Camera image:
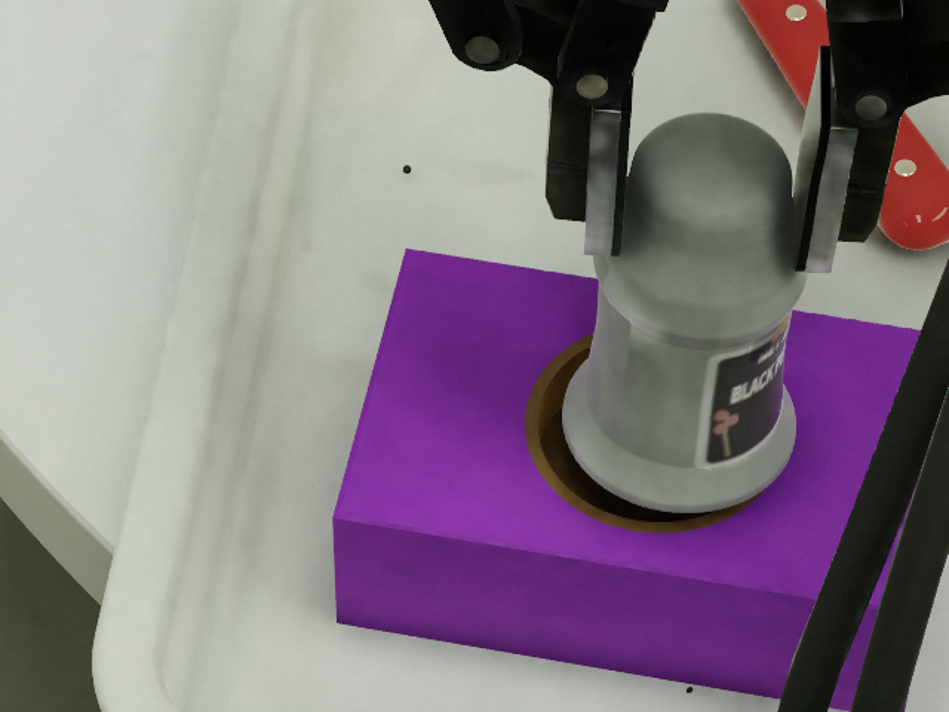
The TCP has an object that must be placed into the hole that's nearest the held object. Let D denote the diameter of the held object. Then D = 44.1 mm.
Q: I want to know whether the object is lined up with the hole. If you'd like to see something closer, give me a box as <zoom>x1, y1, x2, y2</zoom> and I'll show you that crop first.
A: <zoom>389, 140, 949, 700</zoom>
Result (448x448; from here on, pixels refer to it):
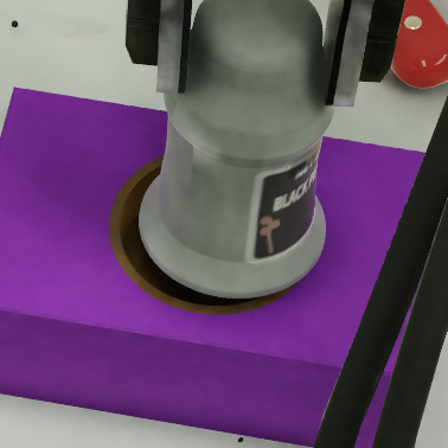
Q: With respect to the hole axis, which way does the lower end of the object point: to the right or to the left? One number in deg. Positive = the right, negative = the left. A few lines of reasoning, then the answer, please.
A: Lower end at [231, 229]
50 mm back along its center line: [251, 81]
If it were straight, that would be at [243, 95]
The difference has a component of 6.2 px to the right
At about 4.5 px/mm, that's 6.2 / 4.5 = 1.4 mm
Its tail end leans asin(1.4 / 50) = 2° that way, so its lower end points to the left
=> -2
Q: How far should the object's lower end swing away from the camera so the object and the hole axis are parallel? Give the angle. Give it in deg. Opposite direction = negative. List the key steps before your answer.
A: If it were straight, the object would be seen about 37° from end-on
It's seen about 42° from end-on
Its tail end leans 42 - 37 = 5° further from the camera, so its lower end points nearer to the camera
=> 5
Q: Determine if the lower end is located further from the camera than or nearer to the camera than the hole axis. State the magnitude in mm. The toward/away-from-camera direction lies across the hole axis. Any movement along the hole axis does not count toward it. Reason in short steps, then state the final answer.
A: Lower end at [231, 229], hole at [213, 228]
Gap along the axis ≈ 4.9 mm
Pushed straight in, it lands at [230, 241]
Its miss has a component of 11.6 px nearer to the camera
Scale that way ≈ 3.38 px/mm
Offset = 11.6 / 3.38 = 3.4 mm
=> Nearer, 3.4 mm
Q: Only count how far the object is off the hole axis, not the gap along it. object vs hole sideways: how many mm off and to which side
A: 4.2 mm, right
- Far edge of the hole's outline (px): [220, 154]
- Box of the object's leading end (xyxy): [138, 160, 324, 301]
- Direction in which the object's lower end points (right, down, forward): [-0.04, 0.67, 0.74]
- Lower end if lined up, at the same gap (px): [214, 216]
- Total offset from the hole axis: 5.5 mm
